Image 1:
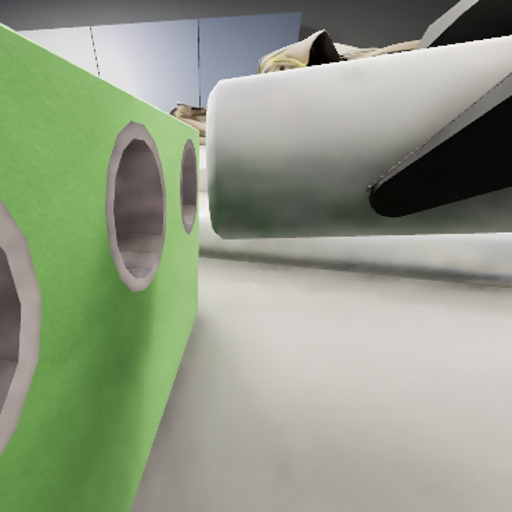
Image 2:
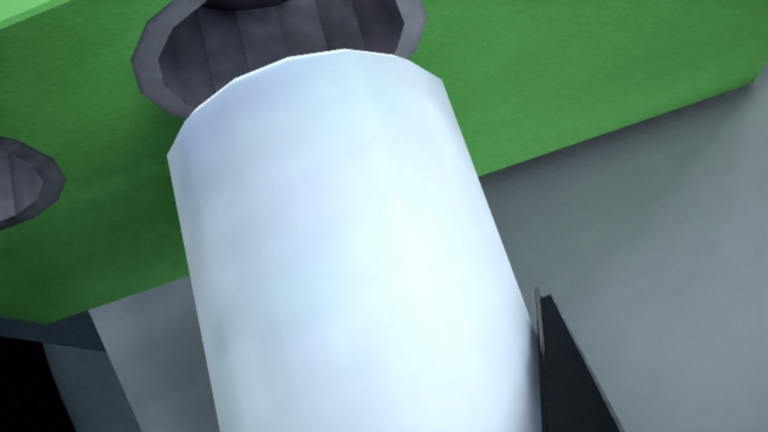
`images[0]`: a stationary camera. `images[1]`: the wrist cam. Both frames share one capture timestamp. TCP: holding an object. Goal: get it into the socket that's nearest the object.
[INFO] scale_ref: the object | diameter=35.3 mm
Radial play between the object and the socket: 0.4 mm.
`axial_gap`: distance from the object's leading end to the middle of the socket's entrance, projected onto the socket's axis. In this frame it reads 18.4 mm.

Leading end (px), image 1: x=213, y=168
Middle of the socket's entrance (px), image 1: x=144, y=212
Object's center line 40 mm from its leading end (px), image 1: x=394, y=153
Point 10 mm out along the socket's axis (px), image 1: x=179, y=213
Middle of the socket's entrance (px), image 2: x=285, y=54
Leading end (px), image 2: x=309, y=128
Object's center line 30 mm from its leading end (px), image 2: x=373, y=355
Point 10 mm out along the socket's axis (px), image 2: x=300, y=112
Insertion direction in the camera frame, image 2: [-0.27, -0.91, 0.31]
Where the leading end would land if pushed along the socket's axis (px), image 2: x=277, y=8
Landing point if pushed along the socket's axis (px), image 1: x=145, y=169

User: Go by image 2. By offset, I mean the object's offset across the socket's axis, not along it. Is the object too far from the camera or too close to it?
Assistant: Too close to the camera, by 11 mm.

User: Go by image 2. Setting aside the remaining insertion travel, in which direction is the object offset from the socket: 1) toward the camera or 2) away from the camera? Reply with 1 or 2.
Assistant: 1

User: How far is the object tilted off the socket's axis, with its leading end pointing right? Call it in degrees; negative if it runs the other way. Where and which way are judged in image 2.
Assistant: -0.6

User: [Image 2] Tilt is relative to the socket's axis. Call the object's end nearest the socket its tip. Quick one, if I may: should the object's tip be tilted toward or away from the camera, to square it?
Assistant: Toward

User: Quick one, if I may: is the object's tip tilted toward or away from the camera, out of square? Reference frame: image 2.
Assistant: Away
